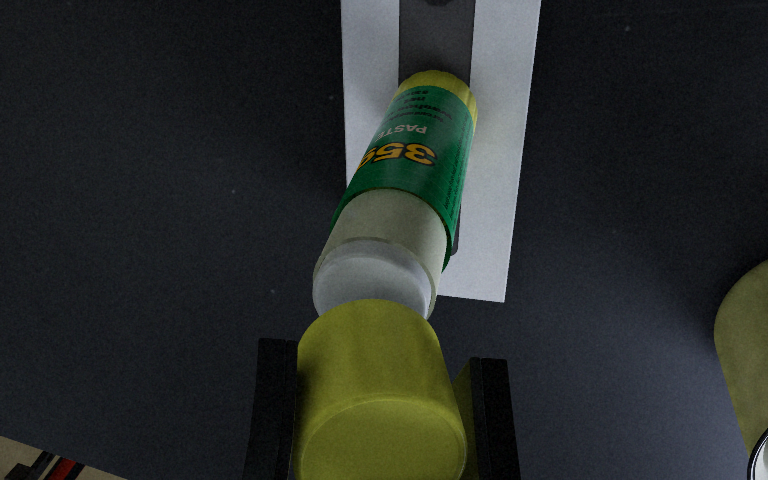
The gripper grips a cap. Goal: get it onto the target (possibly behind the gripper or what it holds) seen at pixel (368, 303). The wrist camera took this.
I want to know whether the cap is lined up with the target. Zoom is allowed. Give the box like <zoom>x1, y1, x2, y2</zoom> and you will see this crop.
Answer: <zoom>210, 170, 520, 480</zoom>
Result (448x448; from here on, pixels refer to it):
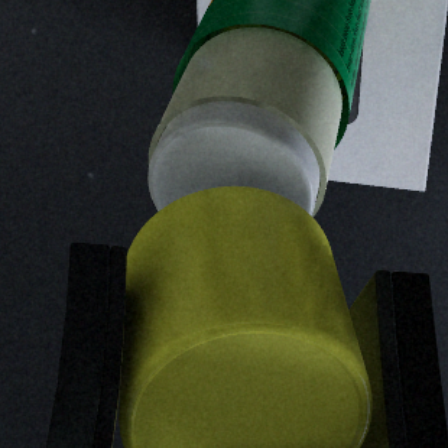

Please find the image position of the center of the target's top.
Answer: (229, 193)

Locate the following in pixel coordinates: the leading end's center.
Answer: (229, 276)

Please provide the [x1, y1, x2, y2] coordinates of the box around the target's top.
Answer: [146, 121, 314, 259]

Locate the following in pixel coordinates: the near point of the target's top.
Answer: (250, 126)

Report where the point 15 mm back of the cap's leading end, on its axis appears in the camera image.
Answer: (237, 345)

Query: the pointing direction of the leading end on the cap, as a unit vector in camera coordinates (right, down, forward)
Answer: [-0.10, -0.43, 0.90]

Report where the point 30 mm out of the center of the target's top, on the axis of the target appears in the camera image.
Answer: (176, 347)

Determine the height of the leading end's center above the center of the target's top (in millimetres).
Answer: 6.5 mm

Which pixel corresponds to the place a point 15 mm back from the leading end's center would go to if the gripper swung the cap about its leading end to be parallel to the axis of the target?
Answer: (205, 354)

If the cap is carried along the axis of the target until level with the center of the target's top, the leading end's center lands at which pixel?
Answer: (238, 246)

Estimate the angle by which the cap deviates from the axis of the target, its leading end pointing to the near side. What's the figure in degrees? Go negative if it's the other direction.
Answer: -11

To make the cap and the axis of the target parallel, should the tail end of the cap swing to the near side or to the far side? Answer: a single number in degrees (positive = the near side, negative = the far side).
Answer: -11

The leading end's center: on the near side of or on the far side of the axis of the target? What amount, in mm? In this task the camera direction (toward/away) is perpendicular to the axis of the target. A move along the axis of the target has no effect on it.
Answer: Far side, 9.2 mm

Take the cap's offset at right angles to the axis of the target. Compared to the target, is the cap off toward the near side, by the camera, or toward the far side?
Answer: Toward the far side, 9.2 mm.

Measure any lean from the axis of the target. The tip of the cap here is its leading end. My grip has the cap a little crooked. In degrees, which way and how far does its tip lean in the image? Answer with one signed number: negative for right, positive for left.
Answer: 14°
